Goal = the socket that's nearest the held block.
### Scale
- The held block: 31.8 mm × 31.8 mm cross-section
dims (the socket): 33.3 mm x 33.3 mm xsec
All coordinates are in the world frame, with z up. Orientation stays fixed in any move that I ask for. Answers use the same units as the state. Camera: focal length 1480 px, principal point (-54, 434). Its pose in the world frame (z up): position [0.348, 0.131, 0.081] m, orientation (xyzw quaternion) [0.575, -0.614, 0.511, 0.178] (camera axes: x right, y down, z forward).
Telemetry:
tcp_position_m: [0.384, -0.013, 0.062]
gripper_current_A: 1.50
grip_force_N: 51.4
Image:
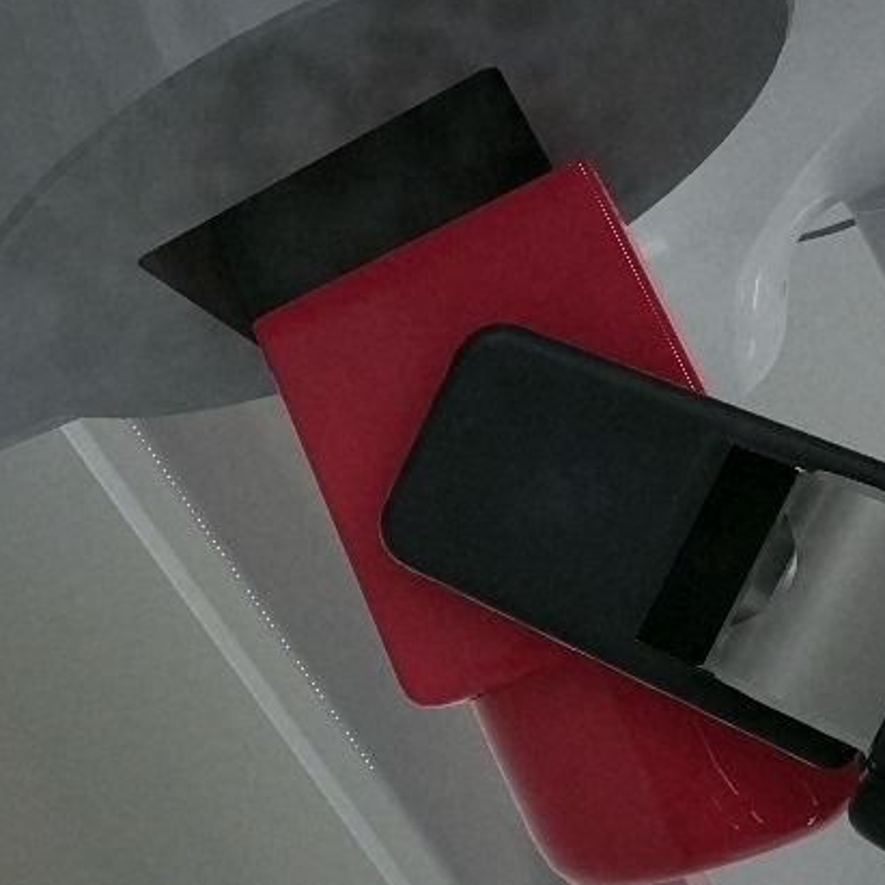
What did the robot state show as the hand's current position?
[0.384, -0.013, 0.062]
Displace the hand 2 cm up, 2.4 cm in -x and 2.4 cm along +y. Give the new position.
[0.360, 0.011, 0.082]
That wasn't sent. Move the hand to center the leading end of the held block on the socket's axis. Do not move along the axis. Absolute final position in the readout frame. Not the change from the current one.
[0.384, -0.001, 0.058]
